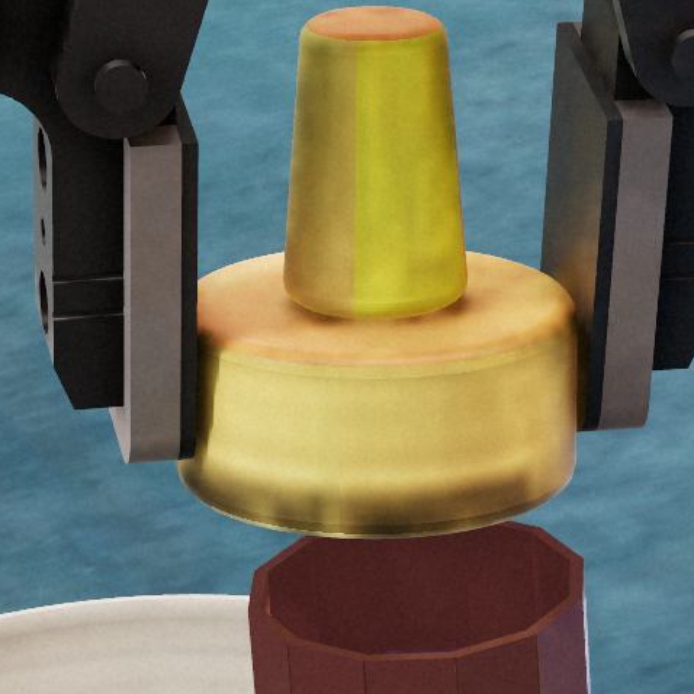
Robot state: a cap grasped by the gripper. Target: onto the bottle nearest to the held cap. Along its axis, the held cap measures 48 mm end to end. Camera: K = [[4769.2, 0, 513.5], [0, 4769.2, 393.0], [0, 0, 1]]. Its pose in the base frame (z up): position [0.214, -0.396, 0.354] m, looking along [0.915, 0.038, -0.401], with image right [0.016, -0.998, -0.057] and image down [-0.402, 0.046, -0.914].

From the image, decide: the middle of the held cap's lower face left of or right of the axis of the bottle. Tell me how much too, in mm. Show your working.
Leading end at (376, 476), bottle at (416, 583)
Gap along the axis ≈ 11.2 mm
Pushed straight on, it lands at (384, 574)
Its miss has a component of 31.9 px left
Scale that way ≈ 9.7 px/mm
Offset = 31.9 / 9.7 = 3.3 mm
Answer: left, 3.3 mm

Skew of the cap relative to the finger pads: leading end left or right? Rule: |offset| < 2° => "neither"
neither

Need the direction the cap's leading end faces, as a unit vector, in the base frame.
[-0.10, 0.06, -0.99]

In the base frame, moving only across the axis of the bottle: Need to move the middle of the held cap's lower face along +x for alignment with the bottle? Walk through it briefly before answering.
Move right ≈ 3.3 mm, along [0.07, -1.00, 0.00]
Move farther from the camera ≈ -2.8 mm, along [1.00, 0.07, 0.00]
x: 3.3 × 0.07 + -2.8 × 1.0 = -2.6 mm
Answer: no

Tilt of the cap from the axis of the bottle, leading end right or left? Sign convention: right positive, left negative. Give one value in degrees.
-4

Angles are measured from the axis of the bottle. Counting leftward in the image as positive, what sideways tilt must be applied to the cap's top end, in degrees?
4°

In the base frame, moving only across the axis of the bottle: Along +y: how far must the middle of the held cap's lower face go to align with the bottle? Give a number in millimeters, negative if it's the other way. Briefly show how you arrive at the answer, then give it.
Move right ≈ 3.3 mm, along [0.07, -1.00, 0.00]
Move farther from the camera ≈ -2.8 mm, along [1.00, 0.07, 0.00]
y: 3.3 × -1.0 + -2.8 × 0.07 = -3.5 mm
Answer: -3.5

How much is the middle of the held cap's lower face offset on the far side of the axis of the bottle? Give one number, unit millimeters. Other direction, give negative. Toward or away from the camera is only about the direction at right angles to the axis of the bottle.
2.8

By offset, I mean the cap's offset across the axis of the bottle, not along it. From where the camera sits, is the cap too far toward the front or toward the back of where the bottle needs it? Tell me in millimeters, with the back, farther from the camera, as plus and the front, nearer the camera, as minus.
+2.8 mm

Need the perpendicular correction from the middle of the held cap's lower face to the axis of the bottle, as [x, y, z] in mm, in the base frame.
[-2.5, -3.5, 0.0]

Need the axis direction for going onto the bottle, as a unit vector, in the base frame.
[0.00, 0.00, -1.00]

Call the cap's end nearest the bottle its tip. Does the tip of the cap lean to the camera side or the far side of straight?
It leans to the camera side, by 5°.
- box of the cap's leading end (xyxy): [177, 413, 574, 544]
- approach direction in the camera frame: [0.06, 0.91, 0.40]
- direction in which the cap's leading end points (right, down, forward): [0.00, 0.95, 0.31]
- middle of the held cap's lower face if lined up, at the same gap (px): (409, 485)
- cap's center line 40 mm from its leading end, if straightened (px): (348, 110)
